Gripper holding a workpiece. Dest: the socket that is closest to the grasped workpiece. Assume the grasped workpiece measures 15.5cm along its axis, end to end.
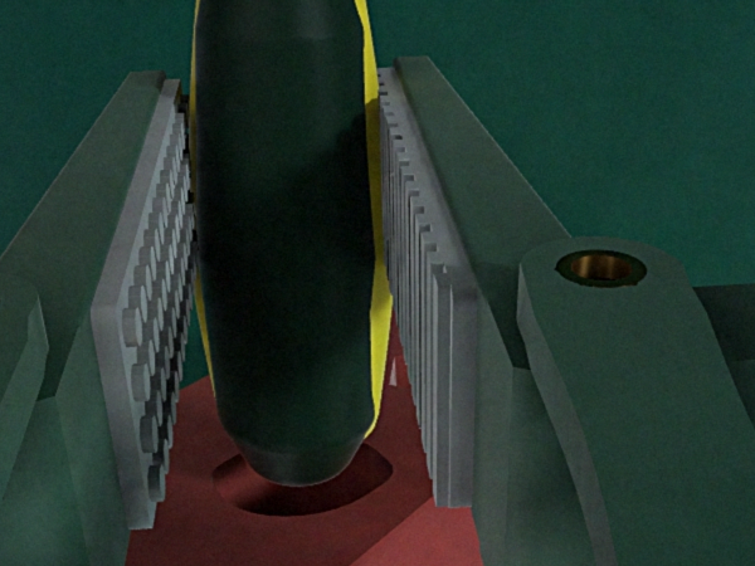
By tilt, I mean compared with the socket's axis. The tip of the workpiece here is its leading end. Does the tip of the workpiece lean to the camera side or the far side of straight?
It leans to the far side, by 4°.
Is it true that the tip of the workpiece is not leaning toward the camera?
Yes
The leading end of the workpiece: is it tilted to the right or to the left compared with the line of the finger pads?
Left
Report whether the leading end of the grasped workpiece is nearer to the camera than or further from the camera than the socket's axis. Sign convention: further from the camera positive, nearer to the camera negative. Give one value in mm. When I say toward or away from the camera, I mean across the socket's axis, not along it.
-3.2
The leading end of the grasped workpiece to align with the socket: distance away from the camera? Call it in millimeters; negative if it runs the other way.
3.2
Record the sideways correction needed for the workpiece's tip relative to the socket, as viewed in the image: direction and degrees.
Right, 4°
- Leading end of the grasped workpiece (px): [300, 468]
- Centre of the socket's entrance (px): [301, 472]
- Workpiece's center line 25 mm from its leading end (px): [294, 313]
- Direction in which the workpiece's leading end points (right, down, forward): [0.01, 0.90, 0.44]
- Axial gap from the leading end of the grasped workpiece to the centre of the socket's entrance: 2.4 mm
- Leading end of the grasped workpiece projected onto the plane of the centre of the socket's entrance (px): [301, 482]
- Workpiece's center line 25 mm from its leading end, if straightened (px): [282, 309]
